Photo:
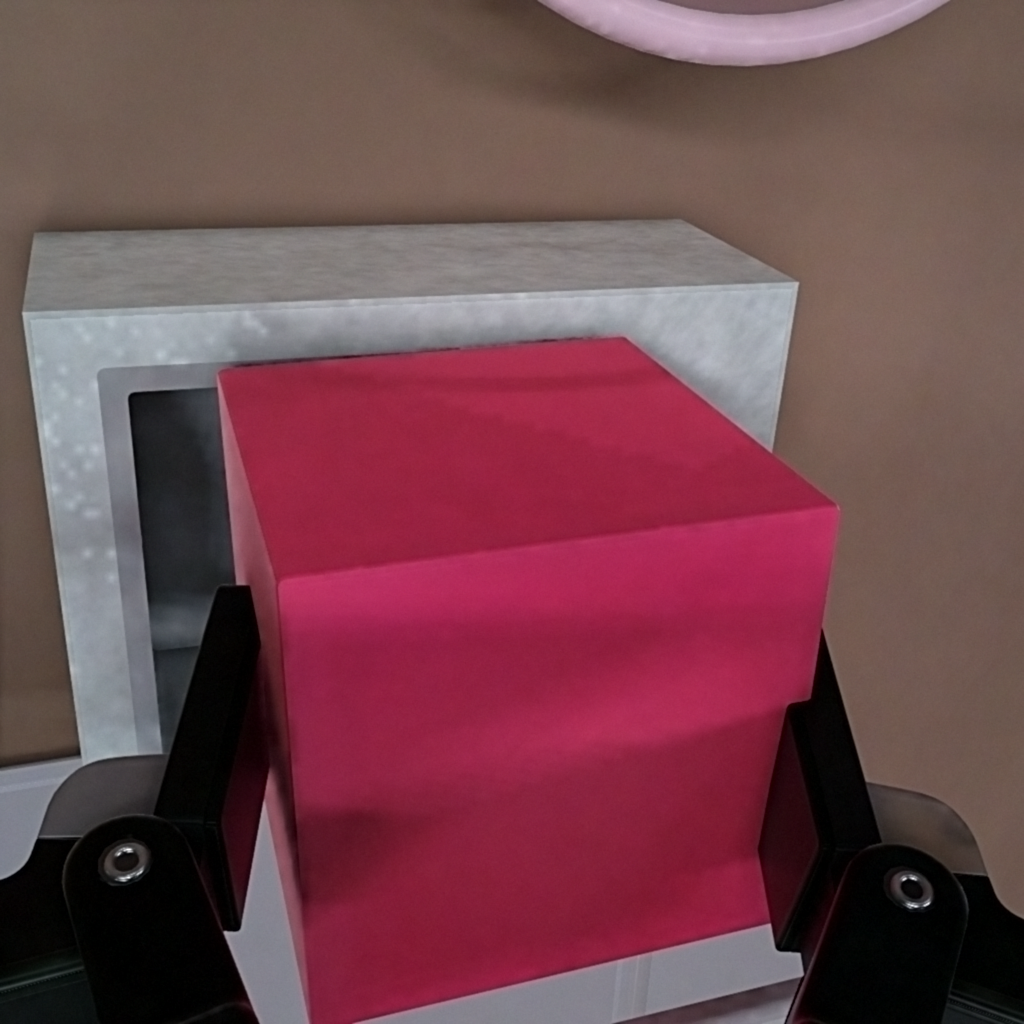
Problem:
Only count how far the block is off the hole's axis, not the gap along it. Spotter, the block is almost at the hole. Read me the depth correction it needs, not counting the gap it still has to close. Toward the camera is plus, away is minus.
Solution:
-1.6 mm
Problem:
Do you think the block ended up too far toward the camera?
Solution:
Yes
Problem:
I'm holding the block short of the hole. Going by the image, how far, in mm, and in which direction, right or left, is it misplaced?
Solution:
13.1 mm, right
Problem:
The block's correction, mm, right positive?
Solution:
-13.1 mm
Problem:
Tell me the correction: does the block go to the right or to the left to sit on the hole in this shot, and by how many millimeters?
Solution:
To the left, 13.1 millimeters
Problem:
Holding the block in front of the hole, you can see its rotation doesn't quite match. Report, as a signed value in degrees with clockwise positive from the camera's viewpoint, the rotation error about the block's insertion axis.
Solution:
-2 degrees
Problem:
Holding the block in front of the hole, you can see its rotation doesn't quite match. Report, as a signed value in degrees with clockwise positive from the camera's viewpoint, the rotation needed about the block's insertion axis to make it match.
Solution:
+2 degrees
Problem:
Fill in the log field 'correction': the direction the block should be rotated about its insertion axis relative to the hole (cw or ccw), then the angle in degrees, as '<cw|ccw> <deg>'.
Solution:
cw 2
